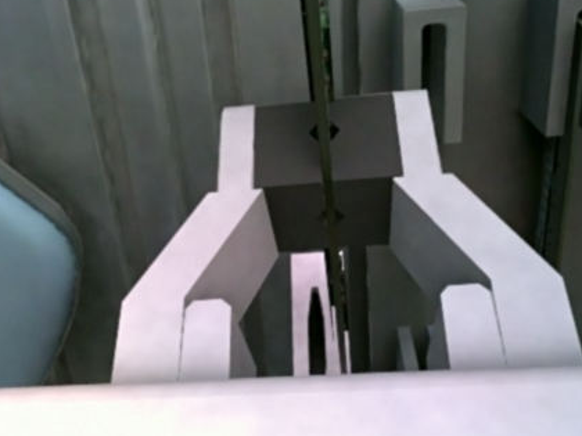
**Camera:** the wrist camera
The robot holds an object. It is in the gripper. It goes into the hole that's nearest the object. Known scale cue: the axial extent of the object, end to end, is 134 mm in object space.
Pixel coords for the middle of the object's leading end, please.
[341, 329]

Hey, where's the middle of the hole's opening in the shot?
[316, 346]

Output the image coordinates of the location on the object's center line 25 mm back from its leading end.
[337, 275]

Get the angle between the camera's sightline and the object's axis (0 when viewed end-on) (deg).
27

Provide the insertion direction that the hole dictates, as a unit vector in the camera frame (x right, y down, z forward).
[0.13, 0.49, 0.86]

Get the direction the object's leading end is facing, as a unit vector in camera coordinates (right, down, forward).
[0.14, 0.57, 0.81]

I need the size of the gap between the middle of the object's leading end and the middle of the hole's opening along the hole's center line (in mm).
11.1

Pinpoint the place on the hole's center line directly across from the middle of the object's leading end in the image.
[314, 330]

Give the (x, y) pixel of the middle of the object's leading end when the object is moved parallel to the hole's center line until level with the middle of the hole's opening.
[342, 345]

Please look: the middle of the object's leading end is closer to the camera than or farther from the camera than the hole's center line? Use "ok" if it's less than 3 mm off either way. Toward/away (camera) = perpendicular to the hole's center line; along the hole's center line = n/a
ok

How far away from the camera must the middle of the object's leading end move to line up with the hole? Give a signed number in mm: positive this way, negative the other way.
0.4

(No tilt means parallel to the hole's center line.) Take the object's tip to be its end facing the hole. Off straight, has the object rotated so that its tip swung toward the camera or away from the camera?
Toward the camera

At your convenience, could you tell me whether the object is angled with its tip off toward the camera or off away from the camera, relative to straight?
Toward

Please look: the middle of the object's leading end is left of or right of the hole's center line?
Right

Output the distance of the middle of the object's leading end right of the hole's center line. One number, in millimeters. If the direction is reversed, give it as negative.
6.7
